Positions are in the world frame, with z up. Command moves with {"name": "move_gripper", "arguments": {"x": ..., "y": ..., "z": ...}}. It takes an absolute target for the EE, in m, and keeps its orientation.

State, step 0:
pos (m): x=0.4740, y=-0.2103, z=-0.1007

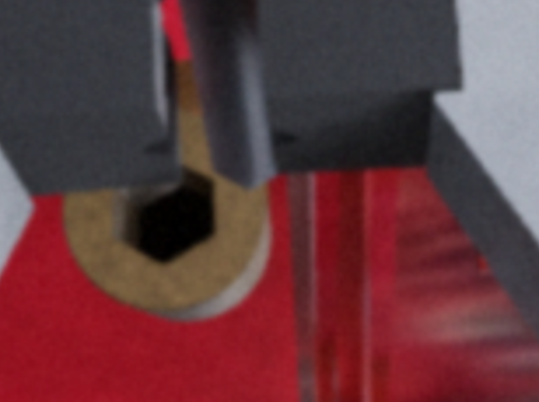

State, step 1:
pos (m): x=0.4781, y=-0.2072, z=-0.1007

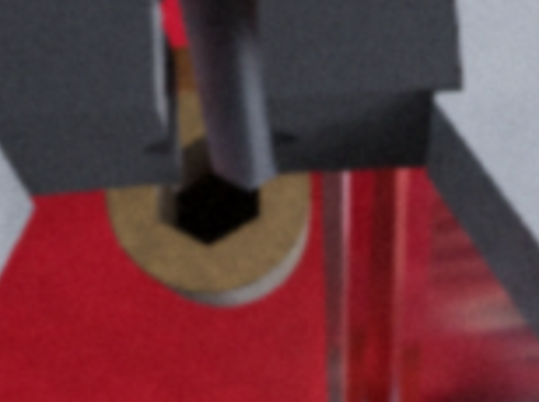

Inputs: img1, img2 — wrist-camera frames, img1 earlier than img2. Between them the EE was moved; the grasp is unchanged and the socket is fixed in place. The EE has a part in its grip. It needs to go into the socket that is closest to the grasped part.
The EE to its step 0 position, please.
{"name": "move_gripper", "arguments": {"x": 0.4740, "y": -0.2103, "z": -0.1007}}

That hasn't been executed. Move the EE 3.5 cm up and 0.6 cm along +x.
{"name": "move_gripper", "arguments": {"x": 0.4841, "y": -0.2072, "z": -0.0657}}
